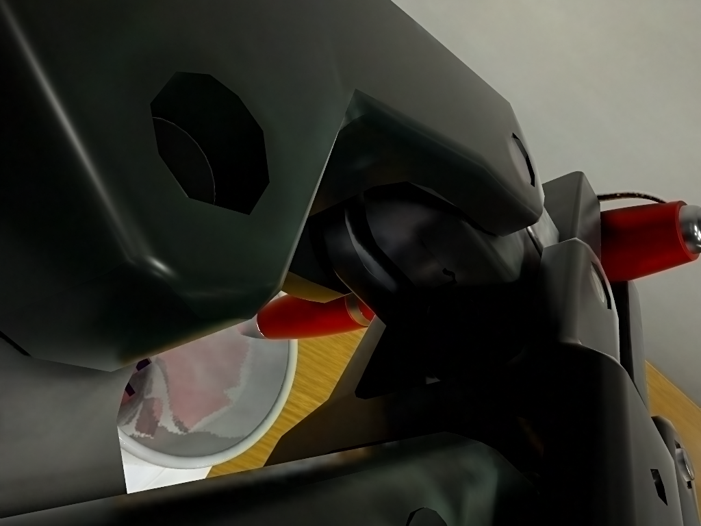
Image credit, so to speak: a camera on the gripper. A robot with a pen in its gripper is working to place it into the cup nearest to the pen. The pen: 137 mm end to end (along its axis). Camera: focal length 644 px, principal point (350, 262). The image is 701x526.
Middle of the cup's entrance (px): (199, 336)
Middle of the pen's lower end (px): (242, 327)
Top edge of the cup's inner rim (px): (173, 223)
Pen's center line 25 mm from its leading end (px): (295, 315)
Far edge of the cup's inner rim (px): (289, 314)
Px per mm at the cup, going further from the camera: 2.5
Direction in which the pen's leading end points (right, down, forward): [-0.68, 0.19, 0.71]
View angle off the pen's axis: 35°
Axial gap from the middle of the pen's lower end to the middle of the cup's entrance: 44.3 mm
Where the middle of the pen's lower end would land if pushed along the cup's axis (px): (169, 345)

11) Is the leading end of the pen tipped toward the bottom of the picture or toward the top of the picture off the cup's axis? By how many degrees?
Up, 1°

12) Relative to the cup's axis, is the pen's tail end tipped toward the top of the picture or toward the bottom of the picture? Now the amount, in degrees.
Down, 1°

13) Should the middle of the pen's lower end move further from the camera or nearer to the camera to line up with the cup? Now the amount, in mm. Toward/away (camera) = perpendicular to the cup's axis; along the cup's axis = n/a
Further, 12.0 mm
